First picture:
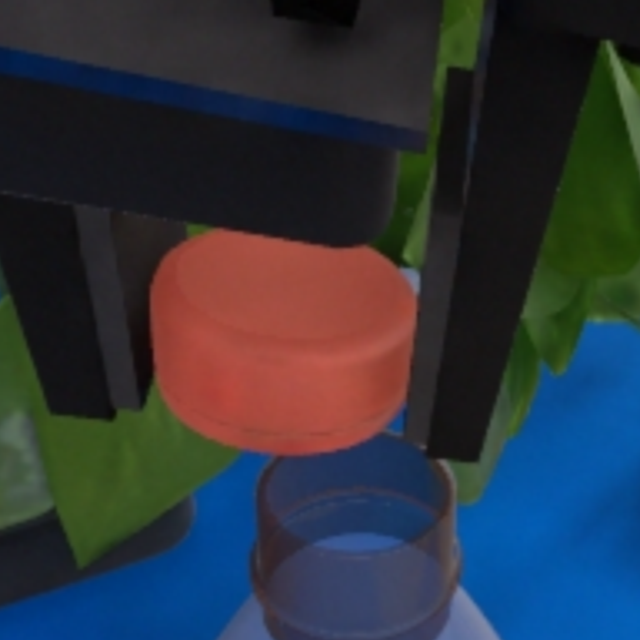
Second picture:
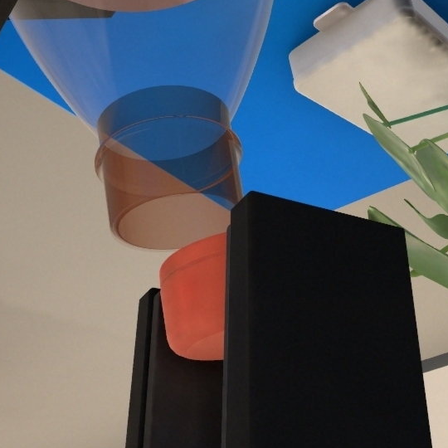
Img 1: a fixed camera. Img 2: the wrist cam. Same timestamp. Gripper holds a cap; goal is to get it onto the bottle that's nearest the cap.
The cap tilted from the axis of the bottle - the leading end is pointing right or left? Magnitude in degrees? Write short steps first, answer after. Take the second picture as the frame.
Leading end at (243, 257)
10 mm back along its center line: (253, 311)
If it were straight, that would be at (252, 310)
The difference has a component of 0.7 px right
At about 5.85 px/mm, that's 0.7 / 5.85 = 0.1 mm
Its back end leans asin(0.1 / 10) = 1° that way, so its leading end points left
Answer: left, 1 degree
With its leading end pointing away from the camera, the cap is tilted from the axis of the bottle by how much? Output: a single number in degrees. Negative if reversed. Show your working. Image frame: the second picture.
Leading end at (243, 257)
10 mm back along its center line: (253, 311)
If it were straight, that would be at (252, 310)
The difference has a component of 1.4 px away from the camera
At about 1.91 px/mm, that's 1.4 / 1.91 = 0.7 mm
Its back end leans asin(0.7 / 10) = 4° that way, so its leading end points toward the camera
Answer: -4
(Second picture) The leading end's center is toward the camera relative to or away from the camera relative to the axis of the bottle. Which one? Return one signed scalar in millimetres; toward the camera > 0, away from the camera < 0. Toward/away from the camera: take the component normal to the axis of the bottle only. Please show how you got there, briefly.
The second picture: leading end at (243, 257), bottle at (179, 223)
The first picture: leading end at (287, 381), bottle at (358, 488)
Let g be the gap along the axis, d the offset away from the second picture's camera, and s the offset to the right in the second picture
s ≈ 10.3 mm
In the second picture it looks 7.6 mm out along the axis: 0.9 g + 0.44 d - 0.02 s = 7.6
In the first picture it looks -8.6 mm across the axis (right is positive): 0.93 d - 0.37 s = -8.6
Solving: g = 11.2 mm, d = -5.1 mm
Answer: 5.1
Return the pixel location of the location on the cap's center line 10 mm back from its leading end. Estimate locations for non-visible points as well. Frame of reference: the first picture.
(289, 314)
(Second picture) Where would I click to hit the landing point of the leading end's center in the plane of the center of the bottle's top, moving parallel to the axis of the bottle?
(233, 202)
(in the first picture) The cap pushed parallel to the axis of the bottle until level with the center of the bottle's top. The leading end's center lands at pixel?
(291, 448)
